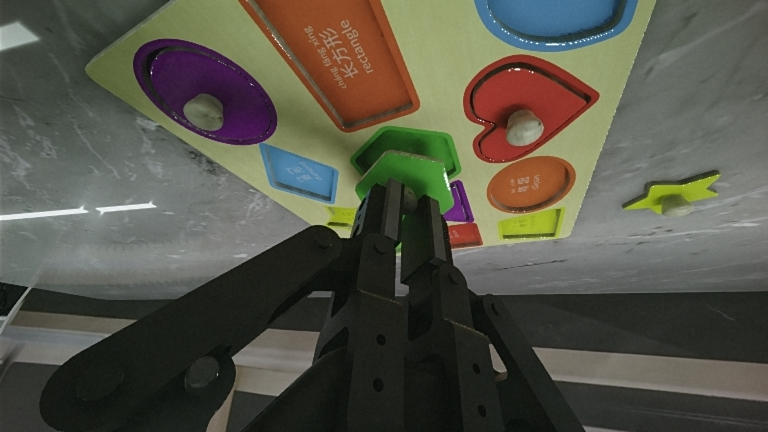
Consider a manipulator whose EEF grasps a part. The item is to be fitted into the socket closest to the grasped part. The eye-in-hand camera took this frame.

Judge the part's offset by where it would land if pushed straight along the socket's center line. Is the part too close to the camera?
No.

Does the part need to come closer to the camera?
Yes.

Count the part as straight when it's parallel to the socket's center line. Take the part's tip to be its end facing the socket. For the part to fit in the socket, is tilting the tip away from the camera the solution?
No
